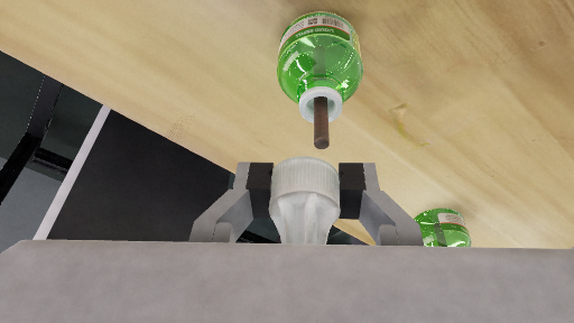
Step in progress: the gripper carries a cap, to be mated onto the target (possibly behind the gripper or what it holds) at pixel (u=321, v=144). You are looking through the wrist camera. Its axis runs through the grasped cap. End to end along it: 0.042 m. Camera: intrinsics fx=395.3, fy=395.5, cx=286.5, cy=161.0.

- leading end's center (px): (304,178)
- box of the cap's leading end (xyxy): [270, 155, 339, 199]
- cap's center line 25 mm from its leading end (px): (303,230)
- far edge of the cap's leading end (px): (305,199)
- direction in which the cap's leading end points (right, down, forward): [0.04, -0.75, 0.67]
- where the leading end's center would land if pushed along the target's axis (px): (304,147)
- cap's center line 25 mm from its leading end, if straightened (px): (304,230)

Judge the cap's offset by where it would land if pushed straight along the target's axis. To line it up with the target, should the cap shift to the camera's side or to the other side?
the camera's side

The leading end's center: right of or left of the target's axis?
left

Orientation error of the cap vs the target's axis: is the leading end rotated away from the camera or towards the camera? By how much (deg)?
away, 1°
